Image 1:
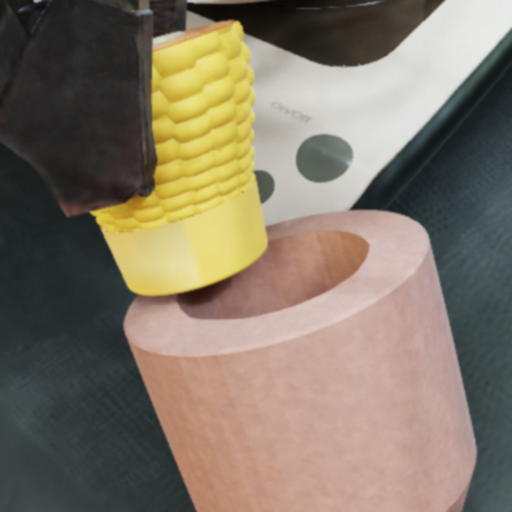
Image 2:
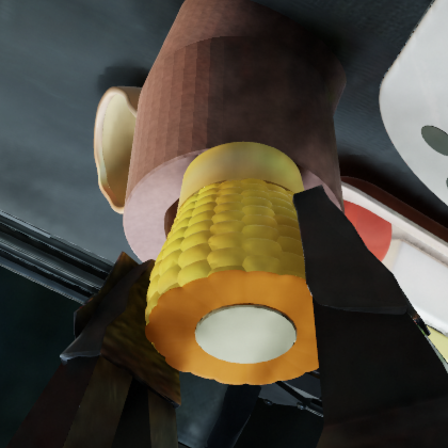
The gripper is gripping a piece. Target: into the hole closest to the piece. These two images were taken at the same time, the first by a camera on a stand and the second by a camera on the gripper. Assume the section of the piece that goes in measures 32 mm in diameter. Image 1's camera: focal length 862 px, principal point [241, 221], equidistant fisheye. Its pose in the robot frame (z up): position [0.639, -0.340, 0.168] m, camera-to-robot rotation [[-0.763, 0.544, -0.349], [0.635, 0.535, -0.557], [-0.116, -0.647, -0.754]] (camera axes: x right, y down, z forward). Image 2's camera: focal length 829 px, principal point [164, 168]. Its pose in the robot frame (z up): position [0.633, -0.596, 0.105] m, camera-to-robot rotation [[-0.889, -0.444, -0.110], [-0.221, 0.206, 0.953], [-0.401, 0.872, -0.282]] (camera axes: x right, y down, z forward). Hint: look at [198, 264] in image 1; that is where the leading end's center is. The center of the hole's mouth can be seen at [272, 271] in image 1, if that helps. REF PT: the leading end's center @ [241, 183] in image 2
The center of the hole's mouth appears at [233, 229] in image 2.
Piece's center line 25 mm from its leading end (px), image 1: [155, 130]
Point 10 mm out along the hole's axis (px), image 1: [255, 215]
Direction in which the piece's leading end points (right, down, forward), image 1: [0.28, 0.92, 0.27]
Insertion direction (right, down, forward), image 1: [0.29, 0.91, 0.28]
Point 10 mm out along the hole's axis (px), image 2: [232, 262]
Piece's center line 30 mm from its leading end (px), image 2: [244, 294]
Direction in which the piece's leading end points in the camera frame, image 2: [0.05, -0.70, 0.71]
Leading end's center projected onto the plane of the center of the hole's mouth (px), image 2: [241, 179]
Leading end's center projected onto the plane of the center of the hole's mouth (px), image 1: [200, 271]

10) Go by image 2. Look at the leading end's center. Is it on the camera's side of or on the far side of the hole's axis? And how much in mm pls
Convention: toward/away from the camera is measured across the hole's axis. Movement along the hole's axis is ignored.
Camera's side, 16.8 mm

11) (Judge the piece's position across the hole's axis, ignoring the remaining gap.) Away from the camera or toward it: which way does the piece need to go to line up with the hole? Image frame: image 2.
away

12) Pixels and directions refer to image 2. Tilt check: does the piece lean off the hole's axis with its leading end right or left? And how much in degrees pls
Left, 1°

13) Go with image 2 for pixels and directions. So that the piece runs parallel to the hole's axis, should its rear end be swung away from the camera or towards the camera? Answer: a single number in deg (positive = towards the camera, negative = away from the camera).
0

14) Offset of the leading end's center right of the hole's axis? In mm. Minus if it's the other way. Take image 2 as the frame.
2.0

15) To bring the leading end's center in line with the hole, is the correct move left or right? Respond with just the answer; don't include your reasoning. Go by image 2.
Left

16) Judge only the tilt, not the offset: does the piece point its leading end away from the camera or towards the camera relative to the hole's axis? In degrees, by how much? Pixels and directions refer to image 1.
0°
